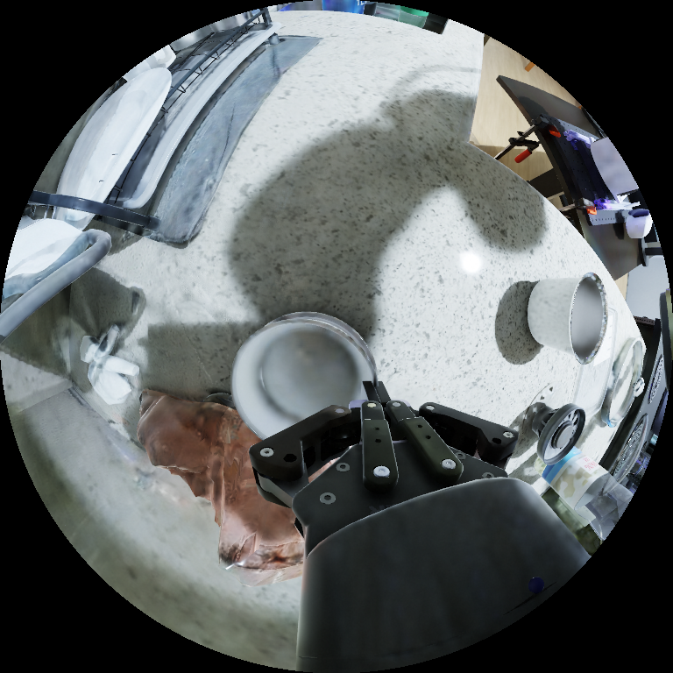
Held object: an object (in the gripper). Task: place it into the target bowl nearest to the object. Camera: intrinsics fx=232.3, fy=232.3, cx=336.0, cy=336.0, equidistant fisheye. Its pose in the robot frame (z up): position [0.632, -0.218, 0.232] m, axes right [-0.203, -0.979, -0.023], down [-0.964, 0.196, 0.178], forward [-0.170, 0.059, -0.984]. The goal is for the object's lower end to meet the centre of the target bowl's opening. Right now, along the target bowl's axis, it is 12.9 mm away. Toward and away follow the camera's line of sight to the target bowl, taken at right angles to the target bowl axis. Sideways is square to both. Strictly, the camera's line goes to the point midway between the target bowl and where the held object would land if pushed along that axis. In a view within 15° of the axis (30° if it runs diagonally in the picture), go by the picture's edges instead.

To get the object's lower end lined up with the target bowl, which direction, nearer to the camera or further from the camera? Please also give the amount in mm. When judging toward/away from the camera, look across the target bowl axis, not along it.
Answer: further, 12 mm

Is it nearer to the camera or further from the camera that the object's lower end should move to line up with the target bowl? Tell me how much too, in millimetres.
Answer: further, 12 mm

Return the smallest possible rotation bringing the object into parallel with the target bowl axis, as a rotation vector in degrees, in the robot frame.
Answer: [1, 1, 0]

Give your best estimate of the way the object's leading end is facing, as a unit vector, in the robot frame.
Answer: [0.03, -0.01, -1.00]

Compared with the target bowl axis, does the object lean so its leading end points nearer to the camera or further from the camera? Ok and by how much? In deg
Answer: nearer, 1.6°

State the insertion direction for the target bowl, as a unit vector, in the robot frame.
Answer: [0.00, 0.00, -1.00]

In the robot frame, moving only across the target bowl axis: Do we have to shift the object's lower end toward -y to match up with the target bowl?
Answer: no
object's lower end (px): (309, 375)
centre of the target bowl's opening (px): (307, 382)
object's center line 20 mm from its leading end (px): (305, 384)
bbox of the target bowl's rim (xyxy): [245, 315, 373, 436]
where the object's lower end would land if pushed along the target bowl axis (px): (310, 370)
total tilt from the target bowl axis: 1.6°
